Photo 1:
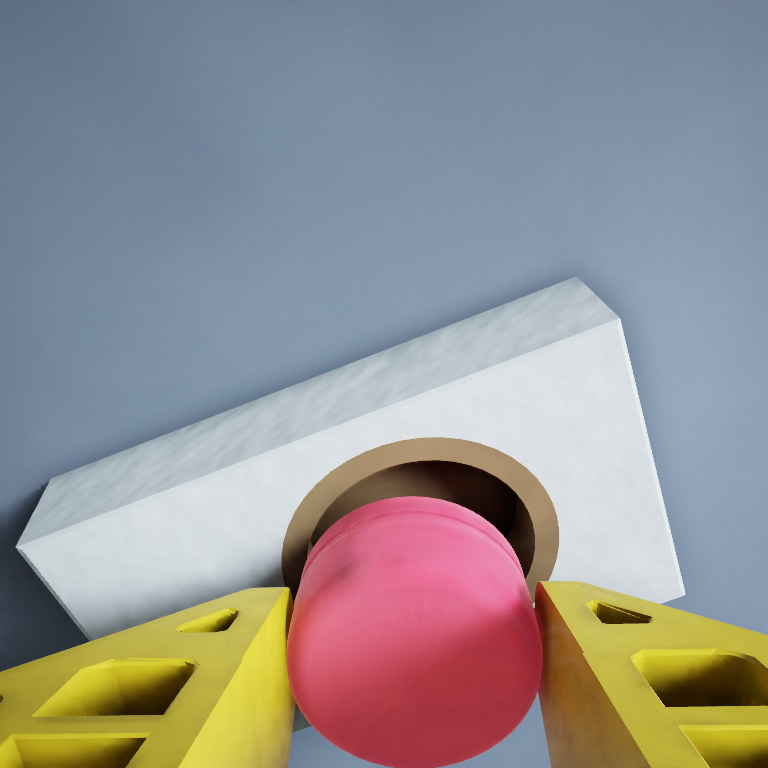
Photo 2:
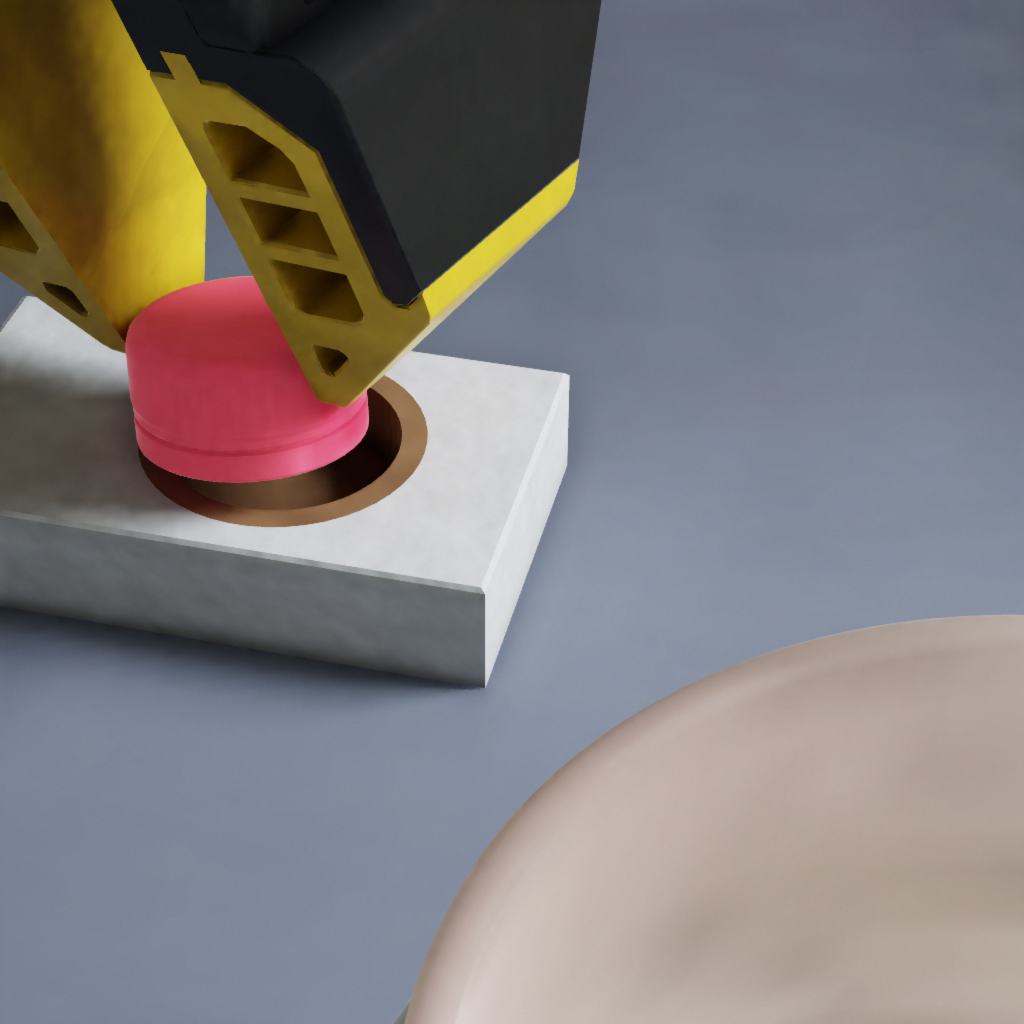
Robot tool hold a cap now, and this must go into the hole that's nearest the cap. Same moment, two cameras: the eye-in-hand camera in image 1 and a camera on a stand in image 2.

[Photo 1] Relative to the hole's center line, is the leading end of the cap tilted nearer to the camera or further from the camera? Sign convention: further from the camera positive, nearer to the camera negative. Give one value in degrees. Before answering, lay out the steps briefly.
Leading end at [412, 594]
10 mm back along its center line: [413, 641]
If it were straight, that would be at [423, 649]
The difference has a component of 8.2 px nearer to the camera
At about 5.73 px/mm, that's 8.2 / 5.73 = 1.4 mm
Its back end leans asin(1.4 / 10) = 8° that way, so its leading end points further from the camera
So: +8
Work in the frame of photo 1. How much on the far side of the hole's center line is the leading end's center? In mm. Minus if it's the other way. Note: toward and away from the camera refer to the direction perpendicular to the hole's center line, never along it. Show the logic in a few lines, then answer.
Photo 1: leading end at [412, 594], hole at [422, 557]
Photo 2: leading end at [253, 429], hole at [283, 436]
Let g be the gap along the axis, d the offset away from photo 1's camera, and s the offset to the right in photo 1
s ≈ -2.5 mm
In photo 1 it looks 4.5 mm out along the axis: 0.65 g + 0.76 d + 0.01 s = 4.5
In photo 2 it looks 1.2 mm out along the axis: 0.8 g - 0.51 d - 0.3 s = 1.2
Solving: g = 2.8 mm, d = 3.5 mm
So: +3.5
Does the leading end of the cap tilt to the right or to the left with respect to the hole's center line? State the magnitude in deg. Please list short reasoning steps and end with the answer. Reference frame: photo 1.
Leading end at [412, 594]
10 mm back along its center line: [413, 641]
If it were straight, that would be at [423, 649]
The difference has a component of 8.0 px to the left
At about 7.87 px/mm, that's 8.0 / 7.87 = 1.0 mm
Its back end leans asin(1.0 / 10) = 6° that way, so its leading end points to the right
So: 6° right
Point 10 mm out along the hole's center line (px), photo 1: [434, 608]
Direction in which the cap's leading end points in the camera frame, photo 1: [0.02, -0.34, 0.94]
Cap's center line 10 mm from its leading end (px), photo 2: [247, 362]
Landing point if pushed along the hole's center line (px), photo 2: [254, 446]
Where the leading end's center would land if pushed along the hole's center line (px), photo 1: [409, 580]
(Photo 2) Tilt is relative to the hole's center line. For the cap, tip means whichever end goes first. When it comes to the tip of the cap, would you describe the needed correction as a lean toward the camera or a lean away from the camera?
Away
